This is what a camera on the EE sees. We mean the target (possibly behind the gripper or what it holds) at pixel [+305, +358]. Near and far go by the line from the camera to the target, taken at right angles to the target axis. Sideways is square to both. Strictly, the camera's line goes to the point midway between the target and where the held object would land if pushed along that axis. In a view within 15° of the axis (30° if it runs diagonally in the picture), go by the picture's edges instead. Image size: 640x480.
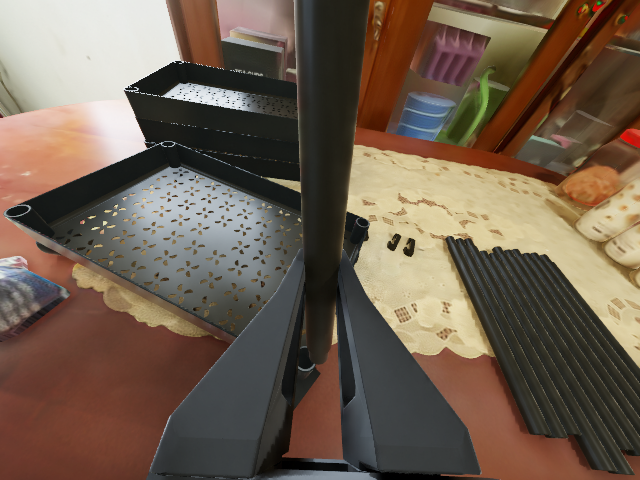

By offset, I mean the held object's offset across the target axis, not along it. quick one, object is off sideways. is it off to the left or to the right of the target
to the right

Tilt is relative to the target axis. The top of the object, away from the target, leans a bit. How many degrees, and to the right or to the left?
11.6° to the left

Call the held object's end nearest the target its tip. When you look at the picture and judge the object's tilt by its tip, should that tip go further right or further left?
The tip should go further left.

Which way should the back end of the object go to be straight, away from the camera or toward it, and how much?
Toward the camera, 4.6 degrees.

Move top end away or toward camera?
toward

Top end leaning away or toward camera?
away
